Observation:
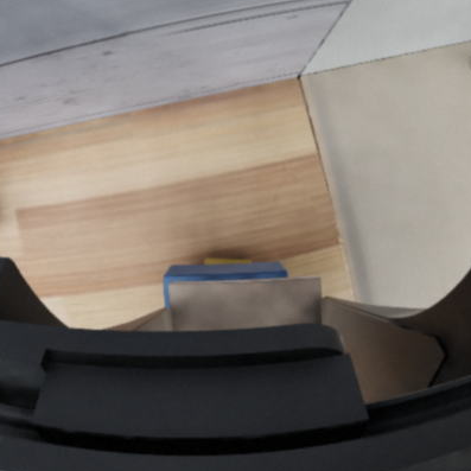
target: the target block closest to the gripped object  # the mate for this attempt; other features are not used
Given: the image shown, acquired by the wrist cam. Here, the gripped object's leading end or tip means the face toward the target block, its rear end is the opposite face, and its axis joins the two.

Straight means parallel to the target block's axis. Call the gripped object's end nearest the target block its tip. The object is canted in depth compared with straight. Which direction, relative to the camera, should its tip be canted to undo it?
Toward the camera

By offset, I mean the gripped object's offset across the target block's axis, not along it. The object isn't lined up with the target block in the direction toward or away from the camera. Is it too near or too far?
Too near

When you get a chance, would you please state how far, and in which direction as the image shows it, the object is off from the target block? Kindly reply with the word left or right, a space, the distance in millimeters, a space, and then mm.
right 8 mm
